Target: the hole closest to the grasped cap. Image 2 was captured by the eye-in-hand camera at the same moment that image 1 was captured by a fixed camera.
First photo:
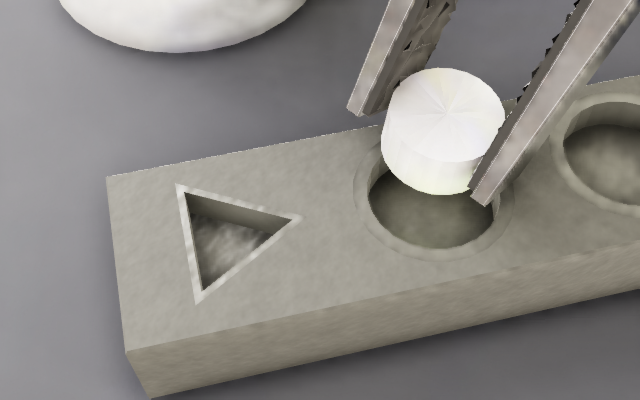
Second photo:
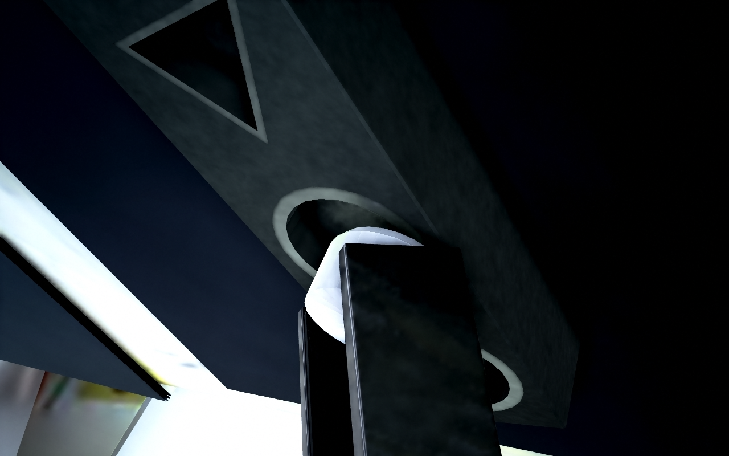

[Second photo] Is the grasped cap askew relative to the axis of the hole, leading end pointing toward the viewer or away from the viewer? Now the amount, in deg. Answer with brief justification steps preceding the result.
If it were straight, the grasped cap would be seen about 56° from end-on
It's seen about 60° from end-on
Its back end leans 60 - 56 = 4° away from the viewer, so its leading end points toward the viewer
So: 4° toward

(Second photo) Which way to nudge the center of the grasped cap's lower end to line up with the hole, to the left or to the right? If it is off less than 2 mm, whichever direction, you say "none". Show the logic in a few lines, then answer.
Leading end at [393, 264], hole at [351, 250]
Gap along the axis ≈ 2.0 mm
Pushed straight in, it lands at [395, 257]
Its miss has a component of 43.0 px to the right
Scale that way ≈ 4.39 px/mm
Offset = 43.0 / 4.39 = 9.8 mm
So: left

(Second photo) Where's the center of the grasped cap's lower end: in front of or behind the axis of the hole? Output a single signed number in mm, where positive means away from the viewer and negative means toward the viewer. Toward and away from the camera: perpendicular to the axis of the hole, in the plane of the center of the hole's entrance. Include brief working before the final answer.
The second photo: leading end at [393, 264], hole at [351, 250]
The first photo: leading end at [435, 151], hole at [433, 191]
Let g be the gap along the axis, d the offset away from the second photo's camera, and s the offset to the right in the second photo
s ≈ 9.8 mm
In the second photo it looks -1.2 mm out along the axis: 0.84 g + 0.55 d - 0.02 s = -1.2
In the first photo it looks -1.4 mm across the axis (right is positive): 0.94 d + 0.33 s = -1.4
Solving: g = 2.0 mm, d = -4.9 mm
So: -4.9
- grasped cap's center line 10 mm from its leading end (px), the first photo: [442, 128]
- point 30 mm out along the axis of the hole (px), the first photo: [448, 116]
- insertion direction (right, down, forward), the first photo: [0.01, 0.54, 0.84]
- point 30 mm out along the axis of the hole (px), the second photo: [297, 362]
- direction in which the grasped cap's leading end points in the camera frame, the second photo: [0.37, -0.76, 0.53]
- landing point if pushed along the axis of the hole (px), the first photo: [434, 156]
